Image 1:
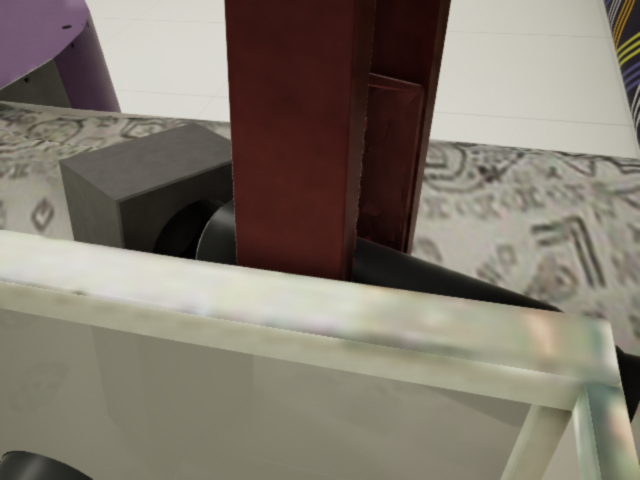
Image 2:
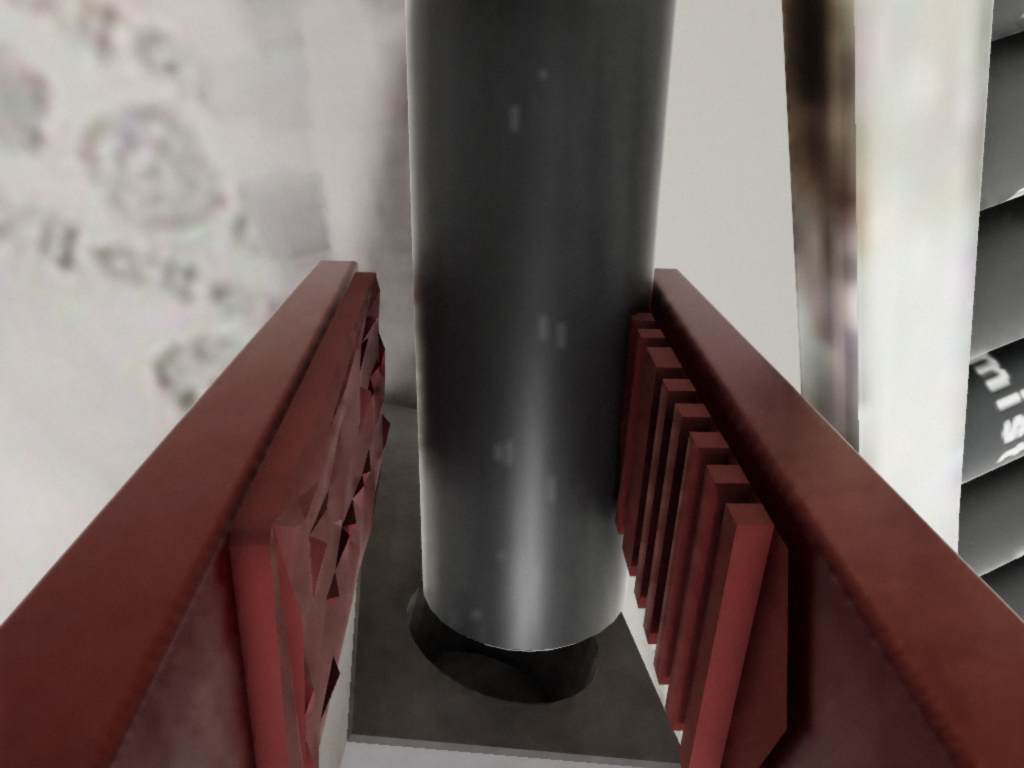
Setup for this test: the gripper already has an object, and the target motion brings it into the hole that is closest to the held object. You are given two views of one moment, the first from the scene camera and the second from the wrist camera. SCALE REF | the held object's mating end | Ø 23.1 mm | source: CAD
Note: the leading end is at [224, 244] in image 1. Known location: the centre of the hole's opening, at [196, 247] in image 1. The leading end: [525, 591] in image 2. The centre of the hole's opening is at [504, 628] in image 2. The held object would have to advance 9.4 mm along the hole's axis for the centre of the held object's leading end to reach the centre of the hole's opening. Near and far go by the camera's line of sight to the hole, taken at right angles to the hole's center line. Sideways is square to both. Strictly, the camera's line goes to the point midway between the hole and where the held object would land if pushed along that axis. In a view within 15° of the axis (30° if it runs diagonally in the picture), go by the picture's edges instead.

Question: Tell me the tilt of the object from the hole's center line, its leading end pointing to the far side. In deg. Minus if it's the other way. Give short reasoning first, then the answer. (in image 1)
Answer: If it were straight, the object would be seen about 49° from end-on
It's seen about 60° from end-on
Its tail end leans 60 - 49 = 11° to the far side, so its leading end points to the near side
Answer: -11
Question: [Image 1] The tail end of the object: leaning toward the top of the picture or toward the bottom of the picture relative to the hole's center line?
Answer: Up
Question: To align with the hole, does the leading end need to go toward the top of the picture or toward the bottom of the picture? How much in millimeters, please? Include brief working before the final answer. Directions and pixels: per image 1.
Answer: Leading end at [224, 244], hole at [196, 247]
Gap along the axis ≈ 9.4 mm
Pushed straight in, it lands at [198, 227]
Its miss has a component of 17.6 px toward the top of the picture
Scale that way ≈ 4.24 px/mm
Offset = 17.6 / 4.24 = 4.2 mm
Answer: 4.2 mm down
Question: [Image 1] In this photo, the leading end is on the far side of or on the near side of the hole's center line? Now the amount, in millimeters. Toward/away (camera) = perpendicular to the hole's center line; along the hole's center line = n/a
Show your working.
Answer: Image 1: leading end at [224, 244], hole at [196, 247]
Image 2: leading end at [525, 591], hole at [504, 628]
Let g be the gap along the axis, d the offset away from image 1's camera, and s the offset downward in image 1
s ≈ -4.2 mm
In image 1 it looks 4.5 mm out along the axis: 0.73 g + 0.68 d + 0.01 s = 4.5
In image 2 it looks 0.9 mm across the axis (right is positive): -0.88 d + 0.48 s = 0.9
Solving: g = 9.3 mm, d = -3.3 mm
Answer: 3.3 mm to the near side
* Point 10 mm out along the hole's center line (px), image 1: [223, 265]
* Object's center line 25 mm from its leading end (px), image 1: [320, 282]
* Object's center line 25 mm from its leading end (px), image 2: [531, 389]
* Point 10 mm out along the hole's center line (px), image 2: [526, 562]
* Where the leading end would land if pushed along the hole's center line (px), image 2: [503, 657]
